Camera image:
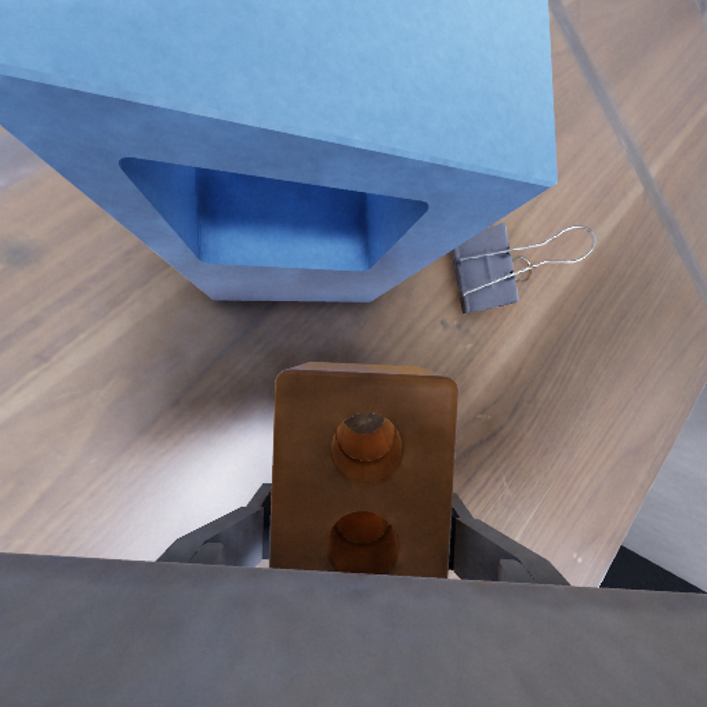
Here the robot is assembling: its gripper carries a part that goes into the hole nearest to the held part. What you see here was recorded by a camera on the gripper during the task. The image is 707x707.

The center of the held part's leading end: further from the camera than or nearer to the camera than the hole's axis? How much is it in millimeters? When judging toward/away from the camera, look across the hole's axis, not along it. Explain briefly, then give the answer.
Leading end at [365, 367], hole at [295, 239]
Gap along the axis ≈ 37.4 mm
Pushed straight in, it lands at [359, 265]
Its miss has a component of 27.6 px further from the camera
Scale that way ≈ 1.31 px/mm
Offset = 27.6 / 1.31 = 21.1 mm
Answer: further, 21.1 mm
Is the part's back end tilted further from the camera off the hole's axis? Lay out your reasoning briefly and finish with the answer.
Leading end at [365, 367]
50 mm back along its center line: [358, 501]
If it were straight, that would be at [372, 503]
The difference has a component of 3.2 px further from the camera
At about 1.7 px/mm, that's 3.2 / 1.7 = 1.9 mm
Its back end leans asin(1.9 / 50) = 2° that way, so its leading end points nearer to the camera
Answer: yes
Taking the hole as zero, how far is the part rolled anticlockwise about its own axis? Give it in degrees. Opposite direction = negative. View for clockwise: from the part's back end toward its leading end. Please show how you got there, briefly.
Across its leading end, its midline runs from [294, 364] to [436, 370]
Matched to the hole, that would run from [292, 366] to [426, 368]
So it's rolled about 18° anticlockwise
Answer: 18
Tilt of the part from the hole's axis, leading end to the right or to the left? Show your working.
Leading end at [365, 367]
50 mm back along its center line: [358, 501]
If it were straight, that would be at [372, 503]
The difference has a component of 12.6 px to the left
At about 2.7 px/mm, that's 12.6 / 2.7 = 4.7 mm
Its back end leans asin(4.7 / 50) = 5° that way, so its leading end points to the right
Answer: right
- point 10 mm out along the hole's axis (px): [297, 275]
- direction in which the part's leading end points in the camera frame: [0.04, -1.00, -0.03]
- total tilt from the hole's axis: 6 deg
